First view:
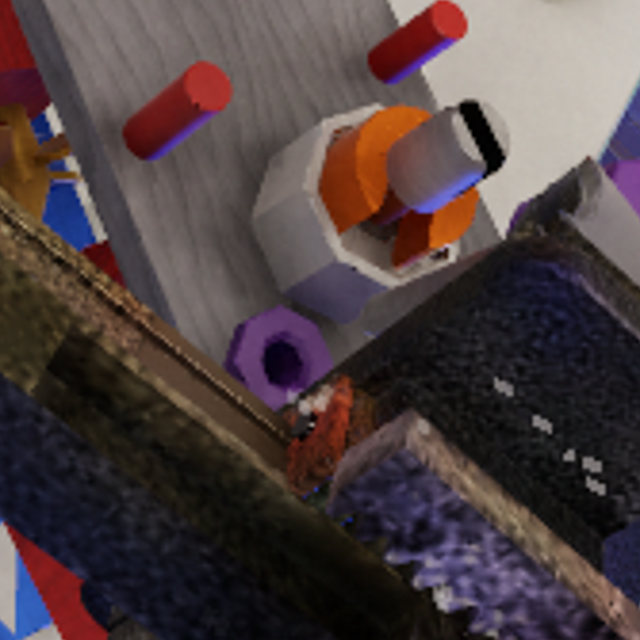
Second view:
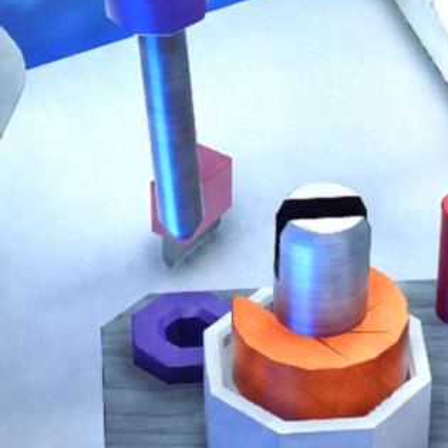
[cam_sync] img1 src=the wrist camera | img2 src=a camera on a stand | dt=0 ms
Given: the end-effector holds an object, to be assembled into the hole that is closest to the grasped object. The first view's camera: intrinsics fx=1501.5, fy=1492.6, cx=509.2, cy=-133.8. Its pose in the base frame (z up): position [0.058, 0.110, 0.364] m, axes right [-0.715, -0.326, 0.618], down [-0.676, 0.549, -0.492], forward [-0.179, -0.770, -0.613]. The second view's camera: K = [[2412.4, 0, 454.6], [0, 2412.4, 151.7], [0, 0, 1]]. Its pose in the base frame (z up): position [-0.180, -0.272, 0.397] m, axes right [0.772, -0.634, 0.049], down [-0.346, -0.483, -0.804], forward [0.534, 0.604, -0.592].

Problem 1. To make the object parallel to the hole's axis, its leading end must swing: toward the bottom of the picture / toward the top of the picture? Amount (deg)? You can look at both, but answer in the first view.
3.9° down
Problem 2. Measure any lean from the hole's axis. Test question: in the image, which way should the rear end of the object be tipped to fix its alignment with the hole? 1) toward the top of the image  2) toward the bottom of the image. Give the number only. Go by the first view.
1
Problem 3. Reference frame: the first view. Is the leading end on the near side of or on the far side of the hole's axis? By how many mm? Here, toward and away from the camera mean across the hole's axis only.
2 mm to the far side
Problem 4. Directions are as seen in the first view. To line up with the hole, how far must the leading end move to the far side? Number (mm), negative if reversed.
-2
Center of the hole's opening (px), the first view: [286, 361]
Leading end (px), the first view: [368, 322]
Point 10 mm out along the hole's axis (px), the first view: [318, 344]
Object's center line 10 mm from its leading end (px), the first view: [406, 306]
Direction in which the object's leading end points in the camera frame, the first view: [-0.66, 0.43, 0.62]
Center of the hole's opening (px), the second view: [188, 327]
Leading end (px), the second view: [183, 232]
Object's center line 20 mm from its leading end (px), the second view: [172, 129]
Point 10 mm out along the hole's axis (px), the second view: [187, 278]
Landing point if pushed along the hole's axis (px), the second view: [185, 337]
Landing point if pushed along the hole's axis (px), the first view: [298, 360]
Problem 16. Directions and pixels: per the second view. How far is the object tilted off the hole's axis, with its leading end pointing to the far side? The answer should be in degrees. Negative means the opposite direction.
1.1
